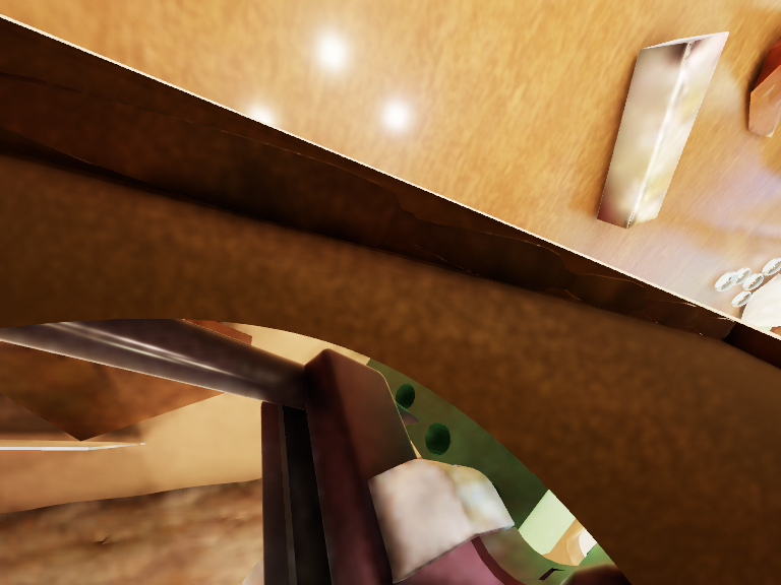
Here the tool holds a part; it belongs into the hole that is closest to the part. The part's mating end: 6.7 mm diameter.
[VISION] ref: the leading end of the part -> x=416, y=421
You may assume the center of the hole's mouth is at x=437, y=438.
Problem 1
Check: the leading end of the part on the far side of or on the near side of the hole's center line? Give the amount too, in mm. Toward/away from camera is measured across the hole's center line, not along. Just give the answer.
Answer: Far side, 3 mm
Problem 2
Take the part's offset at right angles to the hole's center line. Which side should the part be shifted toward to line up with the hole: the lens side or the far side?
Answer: the lens side
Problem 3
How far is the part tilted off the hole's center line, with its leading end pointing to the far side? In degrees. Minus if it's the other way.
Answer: +7
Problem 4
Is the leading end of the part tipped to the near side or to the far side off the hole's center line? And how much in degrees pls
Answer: Far side, 7 degrees
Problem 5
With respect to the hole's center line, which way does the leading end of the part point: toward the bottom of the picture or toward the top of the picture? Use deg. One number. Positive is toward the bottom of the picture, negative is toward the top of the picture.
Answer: 0
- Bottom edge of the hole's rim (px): x=434, y=455
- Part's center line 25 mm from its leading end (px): x=367, y=406
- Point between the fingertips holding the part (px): x=326, y=386
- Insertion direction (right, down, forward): [0.67, 0.45, 0.59]
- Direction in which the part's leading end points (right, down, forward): [0.58, 0.46, 0.68]
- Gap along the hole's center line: 9 mm
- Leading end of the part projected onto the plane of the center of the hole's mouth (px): x=432, y=426
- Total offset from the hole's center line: 4 mm
